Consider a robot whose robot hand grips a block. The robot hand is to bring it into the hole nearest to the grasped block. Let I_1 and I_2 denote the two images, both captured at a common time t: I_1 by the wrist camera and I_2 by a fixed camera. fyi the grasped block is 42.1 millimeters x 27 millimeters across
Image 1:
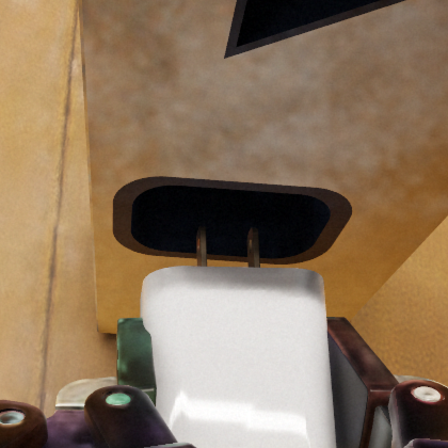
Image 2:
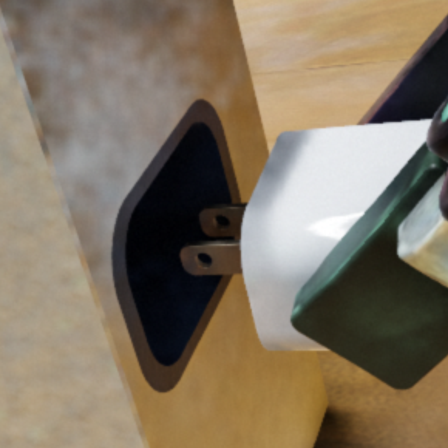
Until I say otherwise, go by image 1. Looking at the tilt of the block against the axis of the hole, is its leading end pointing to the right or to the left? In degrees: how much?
4 degrees left
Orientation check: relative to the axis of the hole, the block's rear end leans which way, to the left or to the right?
Right
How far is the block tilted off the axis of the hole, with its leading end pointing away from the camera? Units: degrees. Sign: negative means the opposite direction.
-1
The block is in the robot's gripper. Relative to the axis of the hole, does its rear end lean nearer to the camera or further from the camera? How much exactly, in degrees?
1 degree further
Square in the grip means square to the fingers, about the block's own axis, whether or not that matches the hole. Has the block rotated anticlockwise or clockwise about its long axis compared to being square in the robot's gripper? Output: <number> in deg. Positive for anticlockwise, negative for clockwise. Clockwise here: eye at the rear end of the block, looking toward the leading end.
-1
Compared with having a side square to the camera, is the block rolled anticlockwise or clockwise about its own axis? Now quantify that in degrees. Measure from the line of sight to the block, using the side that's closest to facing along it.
12 degrees clockwise
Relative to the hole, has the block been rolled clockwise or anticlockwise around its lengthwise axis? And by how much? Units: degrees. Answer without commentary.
1 degree clockwise
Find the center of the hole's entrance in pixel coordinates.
(226, 225)
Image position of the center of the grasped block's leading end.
(226, 229)
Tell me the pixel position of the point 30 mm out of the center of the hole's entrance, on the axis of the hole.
(223, 340)
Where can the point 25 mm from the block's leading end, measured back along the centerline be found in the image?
(230, 326)
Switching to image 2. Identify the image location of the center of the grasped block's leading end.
(191, 239)
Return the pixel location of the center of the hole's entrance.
(186, 238)
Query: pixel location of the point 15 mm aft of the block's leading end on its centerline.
(271, 236)
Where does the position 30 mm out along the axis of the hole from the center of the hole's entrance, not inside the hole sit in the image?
(346, 236)
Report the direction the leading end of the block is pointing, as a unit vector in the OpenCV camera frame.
[-0.91, 0.07, 0.40]
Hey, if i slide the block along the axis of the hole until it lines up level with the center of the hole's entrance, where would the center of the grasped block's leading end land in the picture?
(186, 239)
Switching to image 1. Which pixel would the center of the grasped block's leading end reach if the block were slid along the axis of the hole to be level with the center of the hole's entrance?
(226, 226)
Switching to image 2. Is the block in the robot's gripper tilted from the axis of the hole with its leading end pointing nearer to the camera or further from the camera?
Nearer
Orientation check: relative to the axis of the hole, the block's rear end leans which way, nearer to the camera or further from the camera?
Further
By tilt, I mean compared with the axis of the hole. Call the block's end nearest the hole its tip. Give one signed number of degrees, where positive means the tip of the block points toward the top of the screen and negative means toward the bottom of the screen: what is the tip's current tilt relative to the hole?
-2
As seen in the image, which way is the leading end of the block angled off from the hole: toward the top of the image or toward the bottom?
bottom
